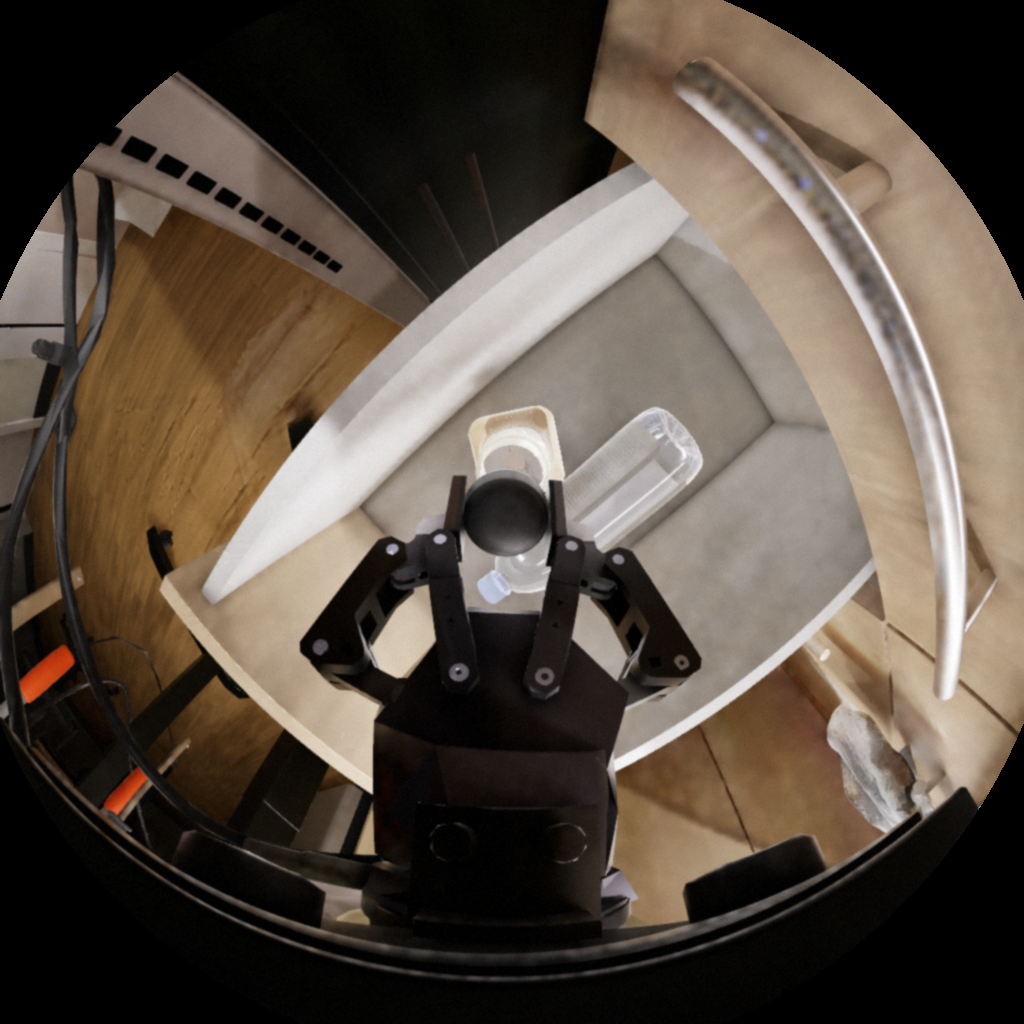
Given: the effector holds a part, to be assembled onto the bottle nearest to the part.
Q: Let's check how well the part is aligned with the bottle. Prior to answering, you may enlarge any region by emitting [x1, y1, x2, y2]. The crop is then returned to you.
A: [390, 390, 620, 620]
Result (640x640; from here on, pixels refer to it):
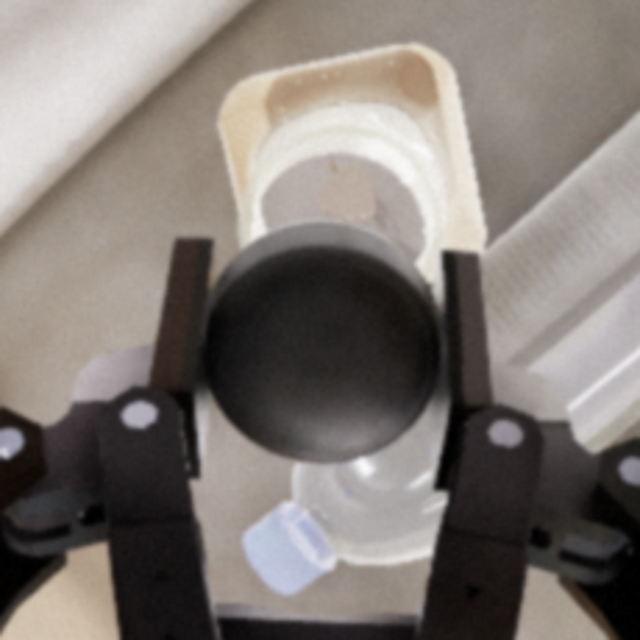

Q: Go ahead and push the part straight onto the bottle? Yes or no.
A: No. Tilt the part's rear end 2.9° left and 5.8° up in the image, pivoting on its leading end. Move the part 2.7 mm right and 14.8 mm up in the image. Then push it straight on.

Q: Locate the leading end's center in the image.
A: x=322, y=328

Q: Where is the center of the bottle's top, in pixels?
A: x=338, y=241

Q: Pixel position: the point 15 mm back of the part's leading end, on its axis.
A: x=321, y=361

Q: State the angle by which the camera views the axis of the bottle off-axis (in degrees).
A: 10.7°

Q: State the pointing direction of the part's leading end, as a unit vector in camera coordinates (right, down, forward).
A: [-0.01, -0.37, 0.93]

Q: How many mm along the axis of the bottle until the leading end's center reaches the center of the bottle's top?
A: Unclear when looking along the axis: about 0 to 17 mm. A side view would help.

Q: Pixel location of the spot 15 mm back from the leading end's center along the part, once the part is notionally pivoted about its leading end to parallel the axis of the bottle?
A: x=316, y=352

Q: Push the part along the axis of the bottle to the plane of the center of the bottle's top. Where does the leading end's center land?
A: x=323, y=324
